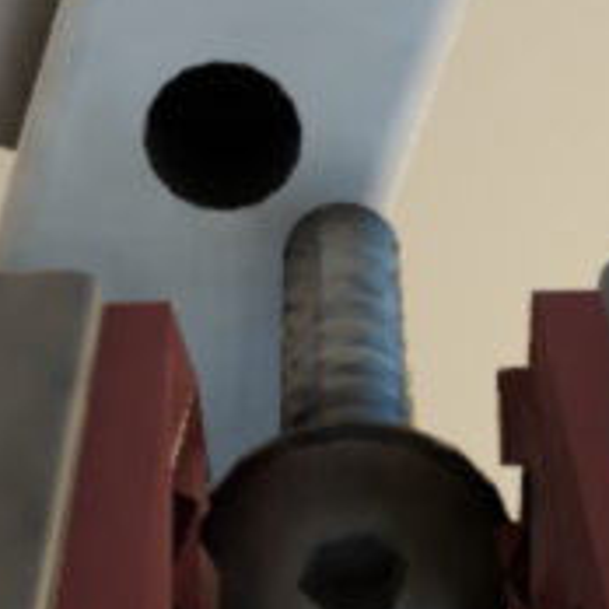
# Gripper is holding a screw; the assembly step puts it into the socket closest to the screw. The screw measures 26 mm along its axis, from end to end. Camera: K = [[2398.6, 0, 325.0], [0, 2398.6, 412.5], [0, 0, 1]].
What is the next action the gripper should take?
Move the screw 4.8 mm to the left and 4.3 mm toward the viewer. Then slide it straight in.
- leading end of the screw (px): [341, 251]
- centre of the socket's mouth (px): [222, 137]
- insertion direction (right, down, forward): [-0.02, -0.46, 0.89]
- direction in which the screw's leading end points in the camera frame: [-0.01, -0.45, 0.89]
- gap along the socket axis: 1.7 mm
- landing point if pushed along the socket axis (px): [341, 235]
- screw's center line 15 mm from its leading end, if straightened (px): [351, 421]
